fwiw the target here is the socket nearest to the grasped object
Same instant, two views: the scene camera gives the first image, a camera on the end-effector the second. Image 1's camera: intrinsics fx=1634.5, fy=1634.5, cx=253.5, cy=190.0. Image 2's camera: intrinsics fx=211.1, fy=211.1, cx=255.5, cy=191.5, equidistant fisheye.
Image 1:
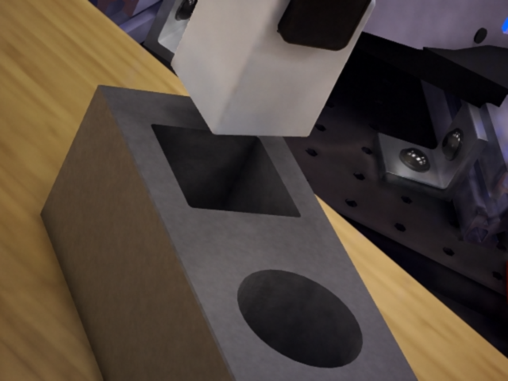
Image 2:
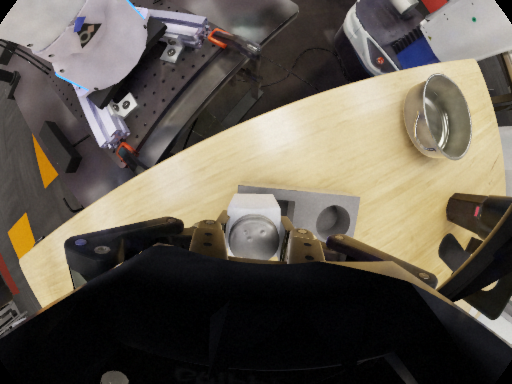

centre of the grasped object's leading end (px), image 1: [239, 100]
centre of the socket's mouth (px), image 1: [225, 170]
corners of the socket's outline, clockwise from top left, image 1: [149, 123], [258, 136], [302, 217], [189, 207]
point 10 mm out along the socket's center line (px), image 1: [238, 144]
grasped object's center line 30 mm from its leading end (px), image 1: [276, 21]
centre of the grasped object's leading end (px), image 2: [253, 213]
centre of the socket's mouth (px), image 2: [273, 219]
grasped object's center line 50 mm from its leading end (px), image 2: [253, 232]
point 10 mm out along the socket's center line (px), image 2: [274, 222]
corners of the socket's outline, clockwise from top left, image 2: [255, 197], [295, 201], [290, 239], [251, 236]
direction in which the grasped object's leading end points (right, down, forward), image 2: [-0.01, -0.16, 0.99]
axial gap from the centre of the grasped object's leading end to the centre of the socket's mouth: 11.7 mm
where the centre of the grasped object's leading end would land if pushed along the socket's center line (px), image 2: [253, 210]
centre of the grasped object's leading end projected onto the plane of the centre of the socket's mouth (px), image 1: [223, 130]
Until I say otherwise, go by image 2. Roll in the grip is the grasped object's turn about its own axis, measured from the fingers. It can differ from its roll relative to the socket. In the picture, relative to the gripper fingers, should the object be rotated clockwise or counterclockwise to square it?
It should be rotated clockwise.
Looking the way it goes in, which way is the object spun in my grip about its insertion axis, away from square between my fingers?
Counterclockwise
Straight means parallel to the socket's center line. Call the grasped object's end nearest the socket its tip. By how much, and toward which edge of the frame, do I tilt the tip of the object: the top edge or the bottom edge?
2° toward the bottom edge
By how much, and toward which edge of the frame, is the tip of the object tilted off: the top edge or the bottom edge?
2° toward the top edge
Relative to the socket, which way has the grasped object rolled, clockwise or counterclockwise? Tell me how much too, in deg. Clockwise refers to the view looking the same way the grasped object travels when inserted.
counterclockwise, 5°
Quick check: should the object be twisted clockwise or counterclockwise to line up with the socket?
clockwise
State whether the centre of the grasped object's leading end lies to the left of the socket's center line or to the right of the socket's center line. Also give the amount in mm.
left, 19.0 mm
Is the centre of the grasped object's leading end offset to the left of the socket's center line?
yes
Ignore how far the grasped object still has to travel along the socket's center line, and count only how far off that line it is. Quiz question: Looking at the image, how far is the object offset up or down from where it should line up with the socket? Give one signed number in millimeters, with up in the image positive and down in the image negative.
+8.9 mm
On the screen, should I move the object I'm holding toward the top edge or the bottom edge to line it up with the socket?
bottom
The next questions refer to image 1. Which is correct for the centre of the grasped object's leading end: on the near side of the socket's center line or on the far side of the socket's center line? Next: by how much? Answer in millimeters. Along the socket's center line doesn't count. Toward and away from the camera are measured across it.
far side, 20.1 mm
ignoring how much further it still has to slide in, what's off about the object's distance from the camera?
it's too far
